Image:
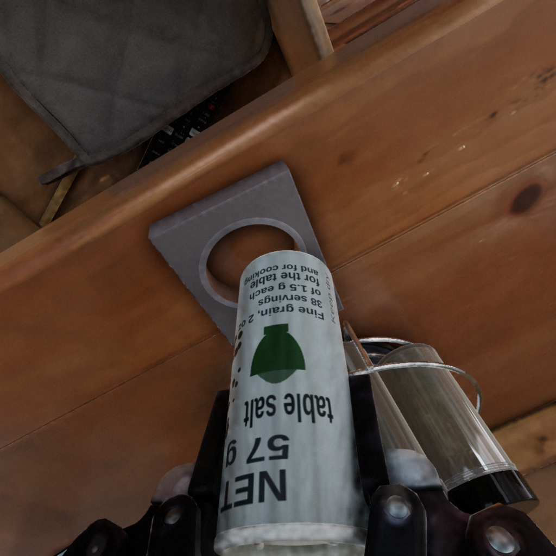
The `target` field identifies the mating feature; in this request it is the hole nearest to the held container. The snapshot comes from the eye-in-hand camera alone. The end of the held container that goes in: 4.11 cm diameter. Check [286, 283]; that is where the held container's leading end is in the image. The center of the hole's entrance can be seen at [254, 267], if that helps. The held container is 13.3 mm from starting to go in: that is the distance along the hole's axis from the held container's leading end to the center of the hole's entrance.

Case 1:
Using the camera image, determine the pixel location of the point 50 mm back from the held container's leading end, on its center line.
[289, 387]
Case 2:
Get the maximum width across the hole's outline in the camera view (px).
97 px
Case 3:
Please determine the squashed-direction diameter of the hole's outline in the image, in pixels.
78 px
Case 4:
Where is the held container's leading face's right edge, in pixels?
[331, 275]
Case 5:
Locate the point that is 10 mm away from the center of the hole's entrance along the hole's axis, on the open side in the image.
[258, 279]
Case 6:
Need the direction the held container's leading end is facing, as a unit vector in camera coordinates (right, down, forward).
[0.00, -0.71, 0.70]
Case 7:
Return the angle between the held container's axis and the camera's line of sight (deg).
46°
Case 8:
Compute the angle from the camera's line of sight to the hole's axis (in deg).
36°
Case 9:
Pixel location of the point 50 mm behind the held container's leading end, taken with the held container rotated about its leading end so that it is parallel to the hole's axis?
[322, 371]
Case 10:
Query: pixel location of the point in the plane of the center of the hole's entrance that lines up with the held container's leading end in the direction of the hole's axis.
[279, 266]
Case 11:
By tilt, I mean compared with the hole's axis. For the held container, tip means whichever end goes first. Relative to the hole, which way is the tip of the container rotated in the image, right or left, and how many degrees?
Right, 15 degrees
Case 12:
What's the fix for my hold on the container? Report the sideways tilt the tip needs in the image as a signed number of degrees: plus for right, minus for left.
-15°
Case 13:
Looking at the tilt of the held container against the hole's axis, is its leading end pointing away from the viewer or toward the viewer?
toward
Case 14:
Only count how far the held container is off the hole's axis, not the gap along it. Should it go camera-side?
Yes.
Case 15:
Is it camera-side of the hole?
No.
